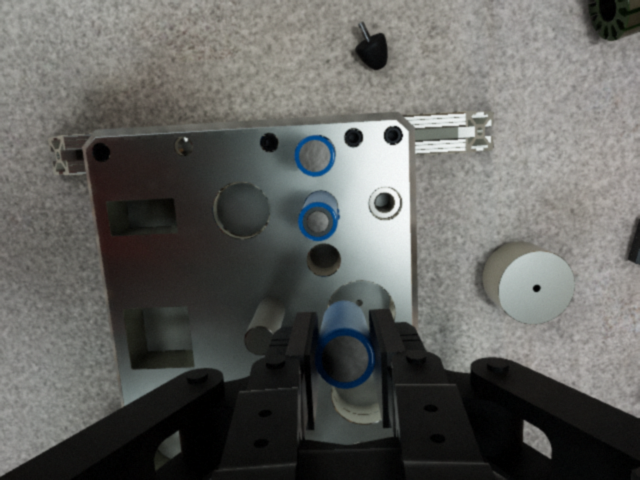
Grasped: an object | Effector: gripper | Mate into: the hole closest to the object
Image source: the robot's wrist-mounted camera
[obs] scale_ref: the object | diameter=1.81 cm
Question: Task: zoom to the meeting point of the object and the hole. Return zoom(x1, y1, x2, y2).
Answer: zoom(220, 210, 490, 480)
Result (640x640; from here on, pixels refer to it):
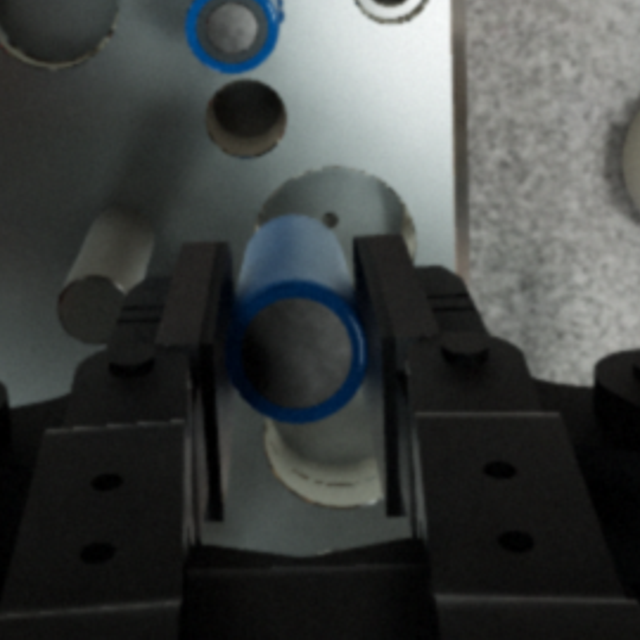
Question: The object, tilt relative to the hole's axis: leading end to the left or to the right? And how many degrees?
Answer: Right, 1°
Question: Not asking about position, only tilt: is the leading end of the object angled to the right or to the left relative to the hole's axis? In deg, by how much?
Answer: Right, 1°
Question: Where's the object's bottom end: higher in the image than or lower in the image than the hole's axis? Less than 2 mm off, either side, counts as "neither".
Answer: Lower
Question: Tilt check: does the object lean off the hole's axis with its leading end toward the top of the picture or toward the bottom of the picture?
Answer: Down
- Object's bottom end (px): (293, 263)
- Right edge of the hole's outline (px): (285, 119)
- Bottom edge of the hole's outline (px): (246, 156)
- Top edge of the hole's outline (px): (246, 80)
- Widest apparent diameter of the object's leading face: 100 px
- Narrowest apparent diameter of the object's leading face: 99 px
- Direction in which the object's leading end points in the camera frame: [0.05, 0.00, 1.00]
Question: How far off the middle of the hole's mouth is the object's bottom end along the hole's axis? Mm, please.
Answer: Hard to tell when looking along the axis: probably 49 to 77 mm. A look from the side would settle it.
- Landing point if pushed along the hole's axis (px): (286, 162)
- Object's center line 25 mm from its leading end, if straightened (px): (298, 320)
